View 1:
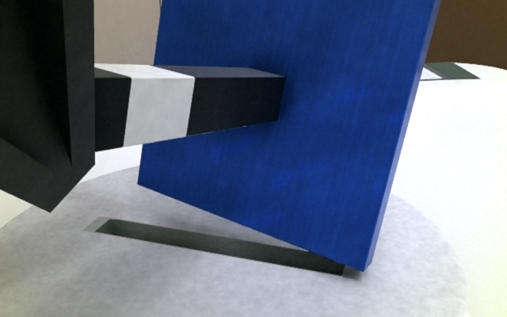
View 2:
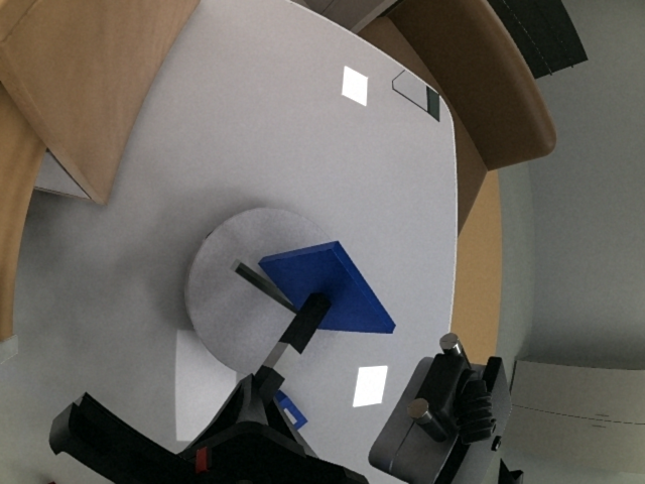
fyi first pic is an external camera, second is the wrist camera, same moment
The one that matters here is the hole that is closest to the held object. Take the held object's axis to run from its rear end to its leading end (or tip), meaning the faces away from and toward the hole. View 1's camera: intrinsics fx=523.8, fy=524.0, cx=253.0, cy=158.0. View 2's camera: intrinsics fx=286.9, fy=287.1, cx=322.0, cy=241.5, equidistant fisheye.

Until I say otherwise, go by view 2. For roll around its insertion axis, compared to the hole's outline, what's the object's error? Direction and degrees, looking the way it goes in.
Clockwise 11°
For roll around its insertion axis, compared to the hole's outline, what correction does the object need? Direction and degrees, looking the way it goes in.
Counterclockwise 11°
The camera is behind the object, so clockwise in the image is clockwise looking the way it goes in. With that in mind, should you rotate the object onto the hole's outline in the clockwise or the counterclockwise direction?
Rotate it in the counterclockwise direction.
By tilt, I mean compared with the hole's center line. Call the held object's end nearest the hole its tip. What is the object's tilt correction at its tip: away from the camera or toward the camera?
The tip needs 12° away from the camera.
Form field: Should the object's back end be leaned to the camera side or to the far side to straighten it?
The back end should be leaned 12° to the camera side.
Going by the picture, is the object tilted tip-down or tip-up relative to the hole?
tip-down
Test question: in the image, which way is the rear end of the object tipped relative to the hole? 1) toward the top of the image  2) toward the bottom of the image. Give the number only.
1
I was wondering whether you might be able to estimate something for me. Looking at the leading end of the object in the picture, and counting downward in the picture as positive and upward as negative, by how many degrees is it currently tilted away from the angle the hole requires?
+7°
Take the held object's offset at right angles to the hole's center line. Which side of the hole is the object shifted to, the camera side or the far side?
The far side, 8.9 mm.
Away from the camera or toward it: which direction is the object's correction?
Toward the camera.
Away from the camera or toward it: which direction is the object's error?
Away from the camera.
